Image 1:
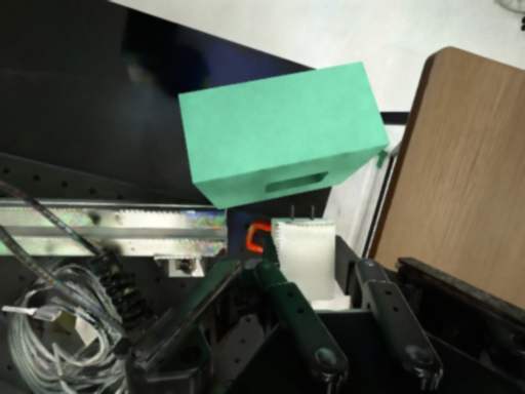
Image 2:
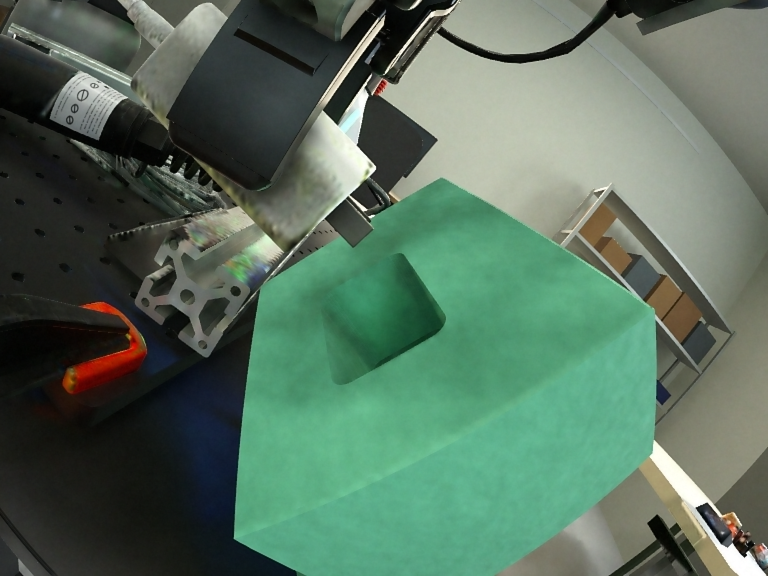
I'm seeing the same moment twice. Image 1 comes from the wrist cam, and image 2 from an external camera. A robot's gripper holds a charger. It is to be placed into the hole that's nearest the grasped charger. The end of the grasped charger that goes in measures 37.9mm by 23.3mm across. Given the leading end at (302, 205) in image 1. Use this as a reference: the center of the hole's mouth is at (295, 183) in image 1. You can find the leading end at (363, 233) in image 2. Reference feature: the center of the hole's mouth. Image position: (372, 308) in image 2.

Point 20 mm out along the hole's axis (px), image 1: (302, 211)
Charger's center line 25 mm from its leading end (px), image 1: (301, 244)
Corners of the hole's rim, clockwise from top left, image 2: (319, 297), (400, 249), (451, 324), (332, 392)
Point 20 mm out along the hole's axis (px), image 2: (328, 242)
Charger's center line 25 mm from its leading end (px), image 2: (285, 152)
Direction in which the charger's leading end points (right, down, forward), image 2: [0.67, 0.70, 0.26]
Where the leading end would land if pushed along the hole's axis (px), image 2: (398, 291)
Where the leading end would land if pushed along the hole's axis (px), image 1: (295, 180)
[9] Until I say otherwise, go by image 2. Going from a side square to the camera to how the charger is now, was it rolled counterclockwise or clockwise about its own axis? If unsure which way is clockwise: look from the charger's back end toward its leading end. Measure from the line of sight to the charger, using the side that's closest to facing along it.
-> Clockwise
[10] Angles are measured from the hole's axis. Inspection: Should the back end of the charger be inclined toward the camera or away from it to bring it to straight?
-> The back end should be inclined 13° toward the camera.
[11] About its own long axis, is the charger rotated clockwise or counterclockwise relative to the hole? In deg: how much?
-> Clockwise, 1°
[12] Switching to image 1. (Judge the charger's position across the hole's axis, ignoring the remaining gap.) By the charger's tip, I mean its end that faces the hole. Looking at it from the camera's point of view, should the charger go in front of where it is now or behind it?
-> behind
